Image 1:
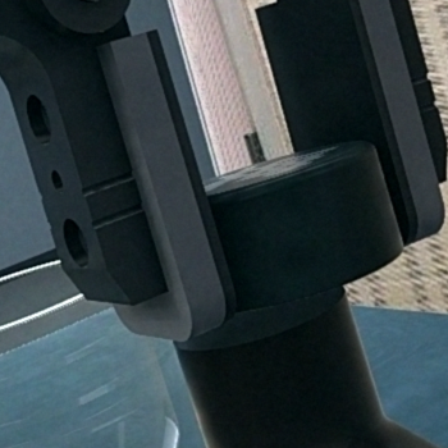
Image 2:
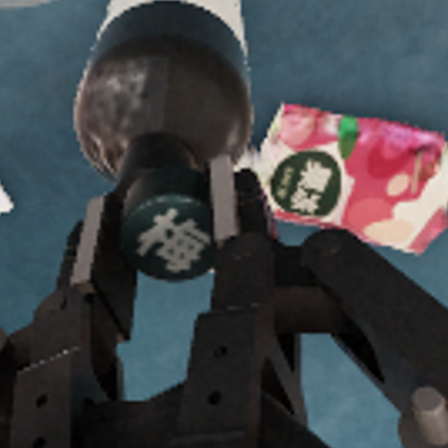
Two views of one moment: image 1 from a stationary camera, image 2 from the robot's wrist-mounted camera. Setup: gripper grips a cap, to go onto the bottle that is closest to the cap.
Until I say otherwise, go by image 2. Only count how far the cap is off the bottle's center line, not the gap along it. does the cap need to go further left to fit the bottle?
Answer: yes
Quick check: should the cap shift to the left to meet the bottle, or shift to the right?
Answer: It should shift to the left.
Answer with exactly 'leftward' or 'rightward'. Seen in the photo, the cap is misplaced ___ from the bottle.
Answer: rightward
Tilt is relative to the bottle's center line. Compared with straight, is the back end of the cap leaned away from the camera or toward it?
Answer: Toward the camera
